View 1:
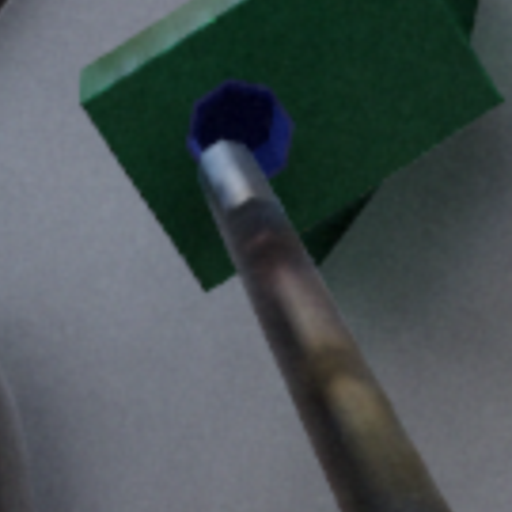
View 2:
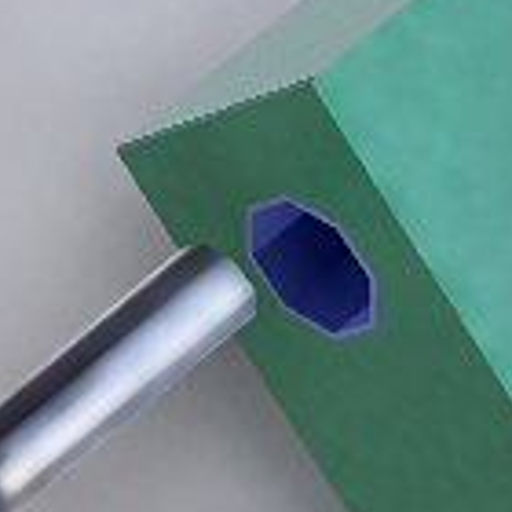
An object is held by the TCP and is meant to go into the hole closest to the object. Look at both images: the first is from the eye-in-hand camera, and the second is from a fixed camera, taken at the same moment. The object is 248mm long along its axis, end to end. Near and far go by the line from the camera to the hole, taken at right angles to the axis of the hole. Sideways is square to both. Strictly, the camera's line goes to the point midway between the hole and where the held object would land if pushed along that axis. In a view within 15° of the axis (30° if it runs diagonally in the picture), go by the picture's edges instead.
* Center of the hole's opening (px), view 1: [240, 135]
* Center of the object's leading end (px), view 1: [227, 171]
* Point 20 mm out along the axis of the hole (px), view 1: [255, 167]
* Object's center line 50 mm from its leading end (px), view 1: [286, 290]
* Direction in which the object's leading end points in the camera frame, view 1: [-0.07, -0.08, 0.99]
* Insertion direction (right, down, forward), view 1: [-0.04, -0.06, 1.00]
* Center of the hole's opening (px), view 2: [310, 267]
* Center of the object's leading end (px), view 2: [222, 278]
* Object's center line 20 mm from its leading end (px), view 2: [53, 418]
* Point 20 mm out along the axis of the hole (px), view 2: [146, 402]
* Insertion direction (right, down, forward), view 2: [0.65, -0.54, 0.53]
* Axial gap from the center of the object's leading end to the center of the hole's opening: 6.6 mm
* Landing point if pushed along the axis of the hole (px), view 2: [276, 234]
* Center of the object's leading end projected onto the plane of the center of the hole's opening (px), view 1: [223, 160]

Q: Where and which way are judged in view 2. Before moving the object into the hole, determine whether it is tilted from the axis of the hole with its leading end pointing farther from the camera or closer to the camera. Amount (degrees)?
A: Closer, 2.0 deg

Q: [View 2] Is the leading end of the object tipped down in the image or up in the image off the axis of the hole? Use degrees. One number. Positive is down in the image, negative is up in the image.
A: -0.5

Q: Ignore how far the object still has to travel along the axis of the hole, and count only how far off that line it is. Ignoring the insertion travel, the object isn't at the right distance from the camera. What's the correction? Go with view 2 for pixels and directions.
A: Bring it closer to the camera.

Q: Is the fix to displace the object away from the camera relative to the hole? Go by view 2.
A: No

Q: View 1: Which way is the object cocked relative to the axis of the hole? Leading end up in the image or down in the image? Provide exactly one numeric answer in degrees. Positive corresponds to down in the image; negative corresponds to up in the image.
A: -1.1
